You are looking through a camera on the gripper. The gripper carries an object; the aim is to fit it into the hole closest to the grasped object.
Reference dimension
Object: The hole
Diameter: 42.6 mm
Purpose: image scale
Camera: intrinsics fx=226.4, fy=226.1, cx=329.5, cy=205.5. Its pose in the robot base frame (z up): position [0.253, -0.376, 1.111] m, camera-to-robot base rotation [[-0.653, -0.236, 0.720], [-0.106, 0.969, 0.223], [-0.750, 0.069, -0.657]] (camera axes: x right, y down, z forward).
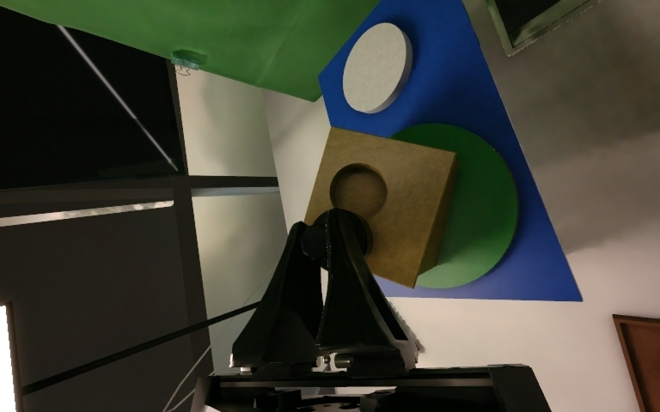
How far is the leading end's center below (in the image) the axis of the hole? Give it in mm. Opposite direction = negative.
+35

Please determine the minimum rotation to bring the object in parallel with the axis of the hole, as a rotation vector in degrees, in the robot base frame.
[-1, -12, -4]

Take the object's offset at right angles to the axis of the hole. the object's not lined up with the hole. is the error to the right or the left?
to the left

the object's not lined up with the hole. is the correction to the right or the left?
to the right

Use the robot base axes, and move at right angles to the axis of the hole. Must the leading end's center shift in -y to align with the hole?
yes

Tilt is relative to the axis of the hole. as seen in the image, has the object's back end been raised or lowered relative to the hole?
it's been raised.

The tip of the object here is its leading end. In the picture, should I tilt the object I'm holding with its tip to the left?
Yes

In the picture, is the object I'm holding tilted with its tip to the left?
No

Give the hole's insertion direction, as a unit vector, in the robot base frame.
[0.53, 0.22, -0.82]

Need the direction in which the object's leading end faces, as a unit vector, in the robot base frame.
[0.34, 0.26, -0.90]

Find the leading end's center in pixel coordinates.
(344, 240)

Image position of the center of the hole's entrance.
(357, 191)

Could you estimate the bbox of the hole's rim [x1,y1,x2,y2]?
[329, 162, 387, 220]

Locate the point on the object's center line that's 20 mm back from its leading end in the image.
(333, 240)

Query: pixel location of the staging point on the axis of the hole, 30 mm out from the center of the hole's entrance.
(351, 187)

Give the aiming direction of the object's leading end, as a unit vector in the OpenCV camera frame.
[0.43, 0.11, 0.90]

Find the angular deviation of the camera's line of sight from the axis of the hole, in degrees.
9

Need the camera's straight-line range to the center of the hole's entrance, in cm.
16.9 cm

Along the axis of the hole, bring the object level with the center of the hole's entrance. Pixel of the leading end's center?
(346, 239)
